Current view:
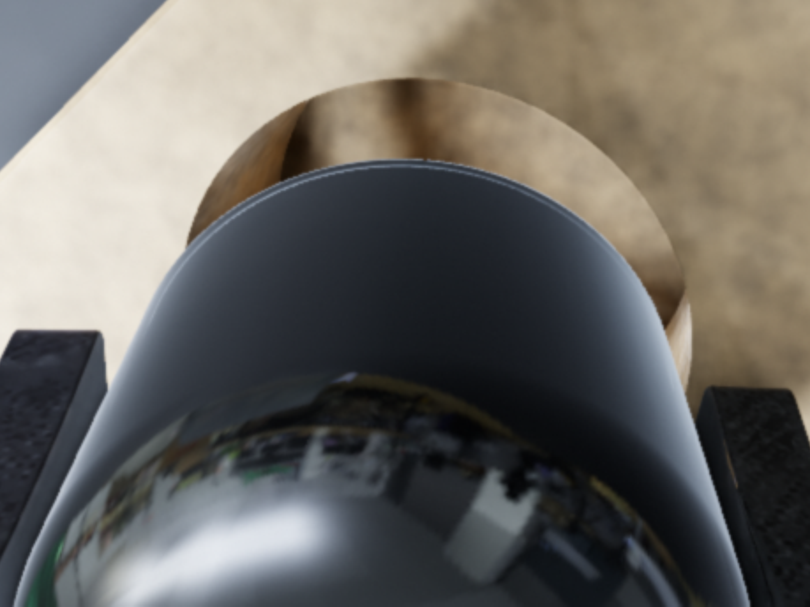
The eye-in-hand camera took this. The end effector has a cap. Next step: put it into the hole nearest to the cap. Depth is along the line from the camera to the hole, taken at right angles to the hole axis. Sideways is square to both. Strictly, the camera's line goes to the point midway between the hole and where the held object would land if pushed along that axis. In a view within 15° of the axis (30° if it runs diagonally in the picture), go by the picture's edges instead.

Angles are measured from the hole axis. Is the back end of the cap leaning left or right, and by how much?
Right, 11°

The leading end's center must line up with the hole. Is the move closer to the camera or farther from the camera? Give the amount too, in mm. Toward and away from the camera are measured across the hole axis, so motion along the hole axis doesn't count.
closer, 2.7 mm

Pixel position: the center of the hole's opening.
x=426, y=332

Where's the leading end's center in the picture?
x=403, y=413

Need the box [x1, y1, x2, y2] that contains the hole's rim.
[182, 78, 691, 551]

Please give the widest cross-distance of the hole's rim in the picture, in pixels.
523 px

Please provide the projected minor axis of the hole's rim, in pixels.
458 px

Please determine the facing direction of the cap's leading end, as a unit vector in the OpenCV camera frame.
[-0.02, -0.36, 0.93]

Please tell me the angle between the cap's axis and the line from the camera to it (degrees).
32°

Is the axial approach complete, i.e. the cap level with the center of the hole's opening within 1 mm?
no

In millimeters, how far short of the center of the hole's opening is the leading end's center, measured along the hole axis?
11.5 mm

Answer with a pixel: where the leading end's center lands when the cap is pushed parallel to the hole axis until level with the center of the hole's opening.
x=430, y=358

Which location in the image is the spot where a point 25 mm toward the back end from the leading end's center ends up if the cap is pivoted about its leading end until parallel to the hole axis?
x=326, y=576
